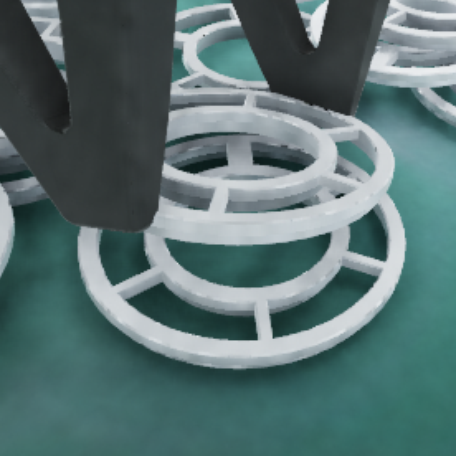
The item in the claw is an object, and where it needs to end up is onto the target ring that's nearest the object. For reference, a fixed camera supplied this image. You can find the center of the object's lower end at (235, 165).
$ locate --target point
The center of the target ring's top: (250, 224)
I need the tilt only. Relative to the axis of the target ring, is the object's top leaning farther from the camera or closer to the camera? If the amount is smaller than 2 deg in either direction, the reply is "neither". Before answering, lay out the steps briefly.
Bottom at (235, 165)
10 mm back along its center line: (238, 110)
If it were straight, that would be at (236, 116)
The difference has a component of 7.3 px farther from the camera
At about 3.46 px/mm, that's 7.3 / 3.46 = 2.1 mm
Its top leans asin(2.1 / 10) = 12° that way, so its bottom points closer to the camera
Answer: Farther

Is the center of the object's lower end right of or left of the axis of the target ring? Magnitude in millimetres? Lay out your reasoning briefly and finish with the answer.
Bottom at (235, 165), target ring at (250, 224)
Gap along the axis ≈ 7.5 mm
Pushed straight on, it lands at (234, 200)
Its miss has a component of 17.0 px left
Scale that way ≈ 6.03 px/mm
Offset = 17.0 / 6.03 = 2.8 mm
Answer: Left, 2.8 mm

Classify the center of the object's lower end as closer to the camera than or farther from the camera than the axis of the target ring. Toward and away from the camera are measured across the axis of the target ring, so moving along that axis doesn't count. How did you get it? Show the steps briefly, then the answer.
Bottom at (235, 165), target ring at (250, 224)
Gap along the axis ≈ 7.5 mm
Pushed straight on, it lands at (234, 200)
Its miss has a component of 24.5 px farther from the camera
Scale that way ≈ 3.94 px/mm
Offset = 24.5 / 3.94 = 6.2 mm
Answer: Farther

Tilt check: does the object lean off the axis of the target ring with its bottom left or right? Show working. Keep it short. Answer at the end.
Bottom at (235, 165)
10 mm back along its center line: (238, 110)
If it were straight, that would be at (236, 116)
The difference has a component of 1.7 px right
At about 6.4 px/mm, that's 1.7 / 6.4 = 0.3 mm
Its top leans asin(0.3 / 10) = 2° that way, so its bottom points left
Answer: Left

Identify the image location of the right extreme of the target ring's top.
(404, 225)

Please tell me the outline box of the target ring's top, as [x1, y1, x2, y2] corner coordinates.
[79, 133, 406, 355]

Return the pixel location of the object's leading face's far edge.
(238, 110)
